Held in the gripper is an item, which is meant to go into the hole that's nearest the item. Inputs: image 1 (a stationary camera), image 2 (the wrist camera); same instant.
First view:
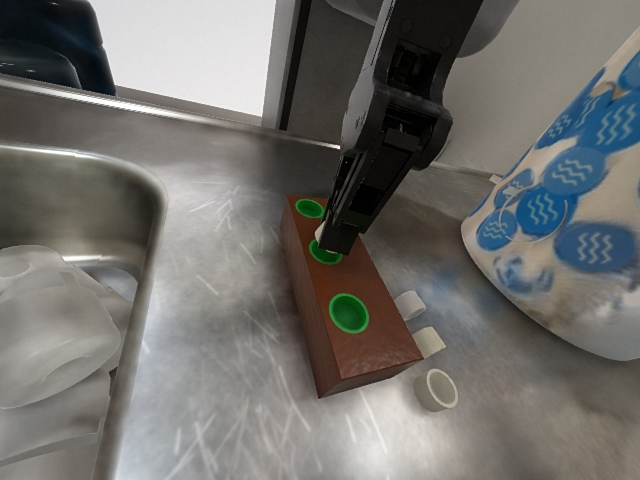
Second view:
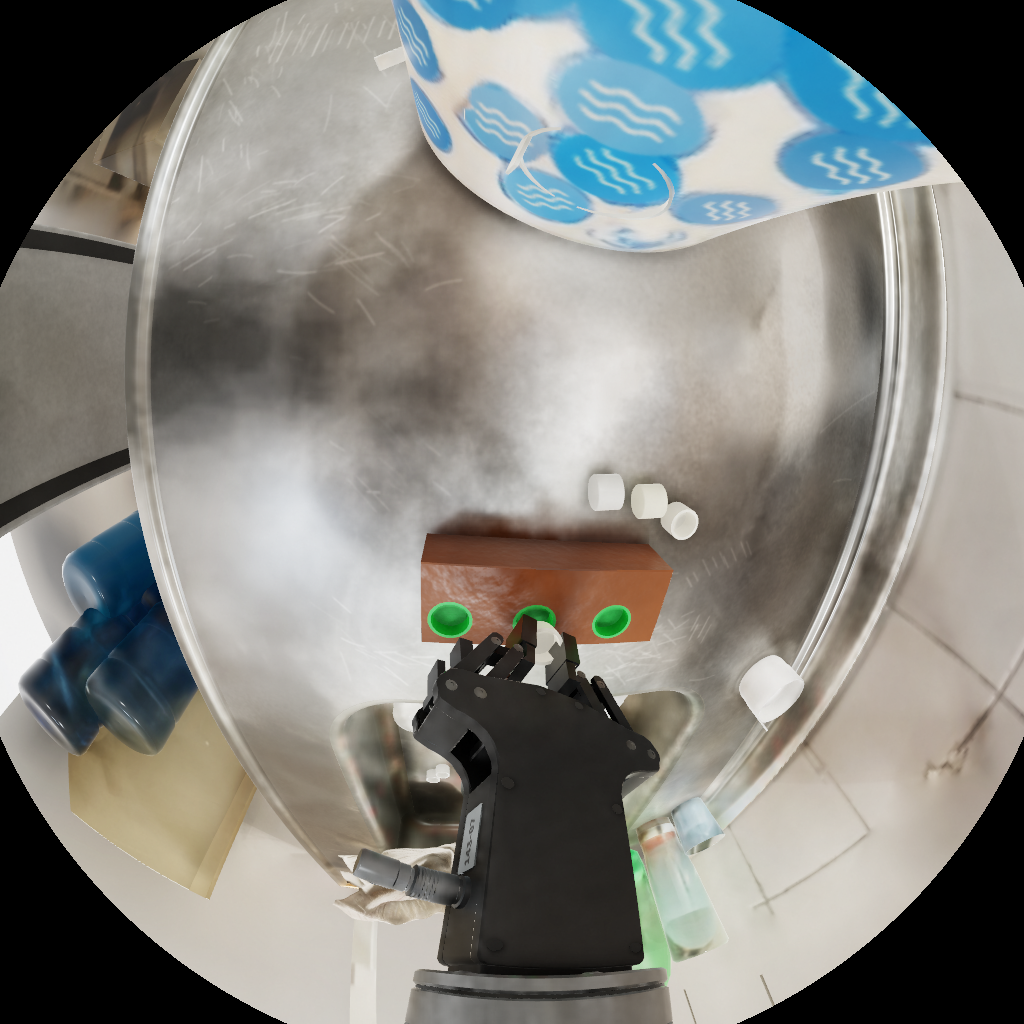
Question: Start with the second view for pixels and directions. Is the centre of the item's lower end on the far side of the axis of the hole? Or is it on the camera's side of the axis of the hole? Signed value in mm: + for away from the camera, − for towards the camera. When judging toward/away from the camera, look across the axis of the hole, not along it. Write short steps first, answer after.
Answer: The second view: leading end at (538, 638), hole at (534, 623)
The first view: leading end at (326, 242), hole at (325, 250)
Let g be the gap along the axis, d the offset away from the second view's camera, and s the offset to the right in the second view
s ≈ -0.2 mm
In the second view it looks 8.0 mm out along the axis: 0.62 g + 0.78 d = 8.0
In the first view it looks 4.6 mm out along the axis: 0.73 g - 0.56 d - 0.39 s = 4.6
Solving: g = 8.7 mm, d = 3.3 mm
Final answer: 3.3
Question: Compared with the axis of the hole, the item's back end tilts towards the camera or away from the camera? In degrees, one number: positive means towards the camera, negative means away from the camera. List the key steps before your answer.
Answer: If it were straight, the item would be seen about 41° from end-on
It's seen about 20° from end-on
Its back end leans 41 - 20 = 21° towards the camera, so its leading end points away from the camera
Final answer: 21
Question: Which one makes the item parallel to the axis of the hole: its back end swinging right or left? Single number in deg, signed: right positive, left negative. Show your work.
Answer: Leading end at (538, 638)
10 mm back along its center line: (542, 644)
If it were straight, that would be at (541, 651)
The difference has a component of 2.3 px right
At about 2.11 px/mm, that's 2.3 / 2.11 = 1.1 mm
Its back end leans asin(1.1 / 10) = 6° that way, so its leading end points left
Final answer: -6
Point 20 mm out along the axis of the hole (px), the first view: (336, 228)
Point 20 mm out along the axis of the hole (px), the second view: (541, 648)
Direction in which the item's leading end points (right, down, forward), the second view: [-0.12, 0.03, 0.99]
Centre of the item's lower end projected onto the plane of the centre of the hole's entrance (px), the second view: (535, 627)
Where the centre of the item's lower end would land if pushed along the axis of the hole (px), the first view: (321, 251)
